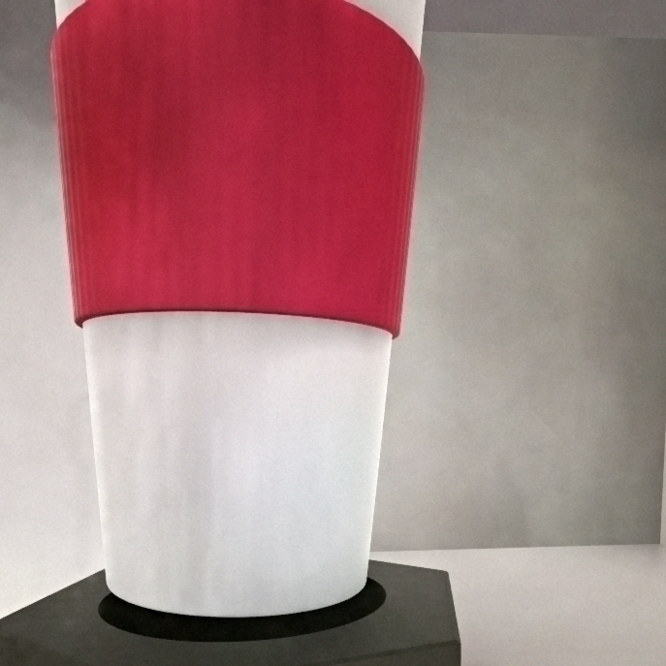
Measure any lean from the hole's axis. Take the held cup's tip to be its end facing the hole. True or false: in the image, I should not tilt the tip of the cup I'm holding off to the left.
True
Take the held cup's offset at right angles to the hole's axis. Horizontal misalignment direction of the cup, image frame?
left
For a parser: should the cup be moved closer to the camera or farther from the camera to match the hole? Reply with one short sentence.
It should be moved closer to the camera.
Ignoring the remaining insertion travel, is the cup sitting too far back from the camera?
Yes.
